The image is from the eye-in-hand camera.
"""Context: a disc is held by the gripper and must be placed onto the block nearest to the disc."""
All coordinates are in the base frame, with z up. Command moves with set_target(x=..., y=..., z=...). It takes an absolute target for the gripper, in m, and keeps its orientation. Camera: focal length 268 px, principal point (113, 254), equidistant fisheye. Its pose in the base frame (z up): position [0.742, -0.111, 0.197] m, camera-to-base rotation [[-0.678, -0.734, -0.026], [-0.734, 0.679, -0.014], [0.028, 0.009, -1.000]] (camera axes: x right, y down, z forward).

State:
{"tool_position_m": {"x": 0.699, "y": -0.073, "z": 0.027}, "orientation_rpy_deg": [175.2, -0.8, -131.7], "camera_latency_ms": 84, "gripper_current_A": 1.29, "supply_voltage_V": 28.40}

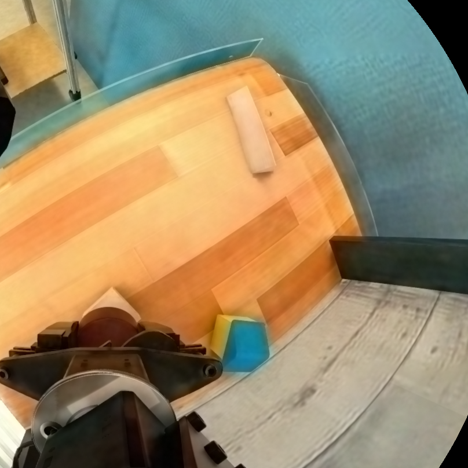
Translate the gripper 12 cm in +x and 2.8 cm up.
set_target(x=0.819, y=-0.073, z=0.055)
